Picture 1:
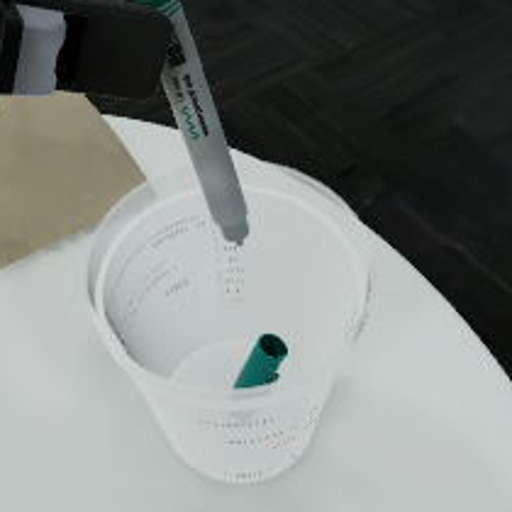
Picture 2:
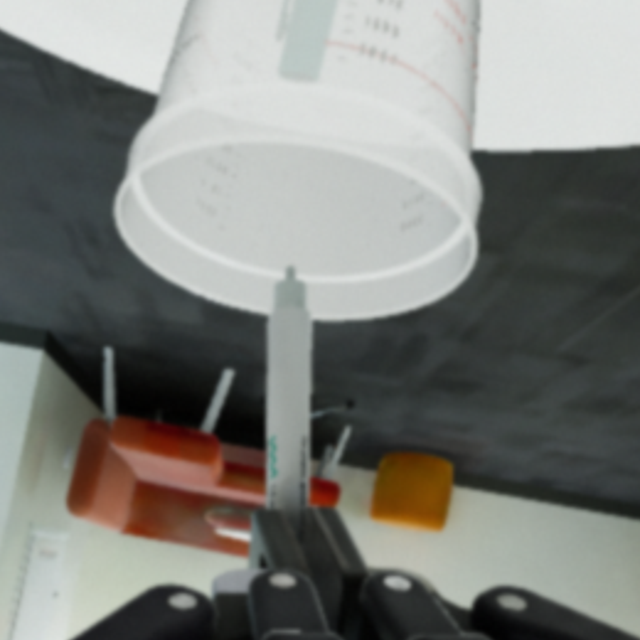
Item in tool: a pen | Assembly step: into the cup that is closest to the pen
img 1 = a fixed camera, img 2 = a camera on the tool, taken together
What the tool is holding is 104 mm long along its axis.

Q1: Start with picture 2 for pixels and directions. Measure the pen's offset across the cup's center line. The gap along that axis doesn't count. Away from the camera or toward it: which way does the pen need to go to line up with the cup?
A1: toward

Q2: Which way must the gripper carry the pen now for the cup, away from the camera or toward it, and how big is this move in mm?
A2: Toward the camera, 7.2 mm.

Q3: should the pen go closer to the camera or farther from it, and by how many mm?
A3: closer to the camera, 7.2 mm

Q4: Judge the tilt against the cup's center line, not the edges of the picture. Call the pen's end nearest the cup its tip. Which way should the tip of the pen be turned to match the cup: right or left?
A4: Right

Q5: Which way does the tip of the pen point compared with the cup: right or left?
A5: Left

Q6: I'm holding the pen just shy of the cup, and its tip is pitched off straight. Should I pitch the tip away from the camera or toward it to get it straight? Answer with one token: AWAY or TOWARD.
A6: TOWARD

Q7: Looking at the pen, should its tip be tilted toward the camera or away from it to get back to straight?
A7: toward

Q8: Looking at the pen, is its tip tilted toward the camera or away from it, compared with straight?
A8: away

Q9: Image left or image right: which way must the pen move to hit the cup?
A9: Image left

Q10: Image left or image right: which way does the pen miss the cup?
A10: Image right
